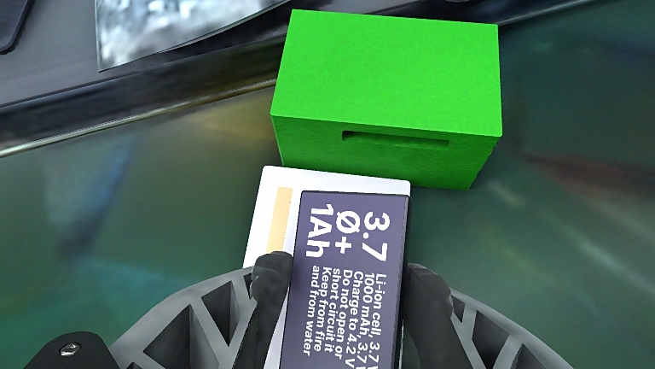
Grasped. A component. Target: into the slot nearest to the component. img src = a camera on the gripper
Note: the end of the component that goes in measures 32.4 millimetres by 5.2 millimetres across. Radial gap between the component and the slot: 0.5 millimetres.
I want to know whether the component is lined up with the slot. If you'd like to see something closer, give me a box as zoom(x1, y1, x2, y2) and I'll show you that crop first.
zoom(200, 9, 560, 369)
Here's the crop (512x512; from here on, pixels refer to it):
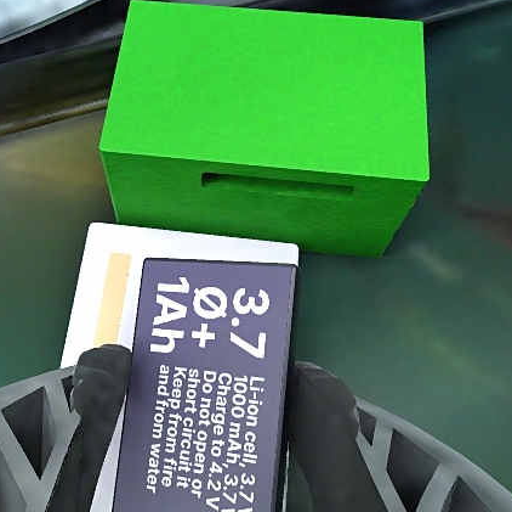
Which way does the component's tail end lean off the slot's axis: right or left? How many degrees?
0°
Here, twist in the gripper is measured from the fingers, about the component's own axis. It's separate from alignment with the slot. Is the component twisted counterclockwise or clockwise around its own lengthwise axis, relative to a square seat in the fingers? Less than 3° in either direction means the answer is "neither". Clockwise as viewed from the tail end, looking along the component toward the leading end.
counterclockwise
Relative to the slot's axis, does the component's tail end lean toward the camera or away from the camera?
away
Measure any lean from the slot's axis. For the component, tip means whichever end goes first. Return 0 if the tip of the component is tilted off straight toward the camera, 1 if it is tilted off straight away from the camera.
0
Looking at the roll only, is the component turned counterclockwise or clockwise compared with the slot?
counterclockwise
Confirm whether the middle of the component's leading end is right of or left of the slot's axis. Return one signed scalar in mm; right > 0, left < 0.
-10.5
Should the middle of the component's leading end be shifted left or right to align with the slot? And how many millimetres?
10.5 mm right
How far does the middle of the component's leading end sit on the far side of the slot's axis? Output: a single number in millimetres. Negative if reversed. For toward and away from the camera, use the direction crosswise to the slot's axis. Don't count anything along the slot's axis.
-4.1
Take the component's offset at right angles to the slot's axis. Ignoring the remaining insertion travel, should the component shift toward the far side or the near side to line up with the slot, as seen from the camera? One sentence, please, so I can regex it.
It should shift toward the far side.
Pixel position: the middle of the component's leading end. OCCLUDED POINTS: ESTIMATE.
(219, 261)
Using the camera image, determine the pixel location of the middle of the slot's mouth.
(278, 186)
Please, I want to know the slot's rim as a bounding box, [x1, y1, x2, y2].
[200, 171, 360, 201]
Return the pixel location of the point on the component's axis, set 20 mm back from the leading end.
(208, 364)
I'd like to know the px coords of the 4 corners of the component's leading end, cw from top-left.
(141, 255), (296, 262), (303, 267), (153, 260)
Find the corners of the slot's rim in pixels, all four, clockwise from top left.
(201, 171), (360, 186), (353, 201), (200, 187)
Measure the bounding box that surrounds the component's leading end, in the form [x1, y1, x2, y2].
[141, 255, 303, 267]
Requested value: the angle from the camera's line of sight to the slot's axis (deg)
59
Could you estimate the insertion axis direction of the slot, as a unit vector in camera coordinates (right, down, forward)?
[0.13, -0.90, 0.42]
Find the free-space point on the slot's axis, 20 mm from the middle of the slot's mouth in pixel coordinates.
(272, 272)
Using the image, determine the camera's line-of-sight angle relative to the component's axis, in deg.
81
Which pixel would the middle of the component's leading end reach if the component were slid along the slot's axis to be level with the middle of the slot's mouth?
(229, 172)
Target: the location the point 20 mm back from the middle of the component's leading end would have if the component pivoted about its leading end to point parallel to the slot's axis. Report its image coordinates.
(208, 360)
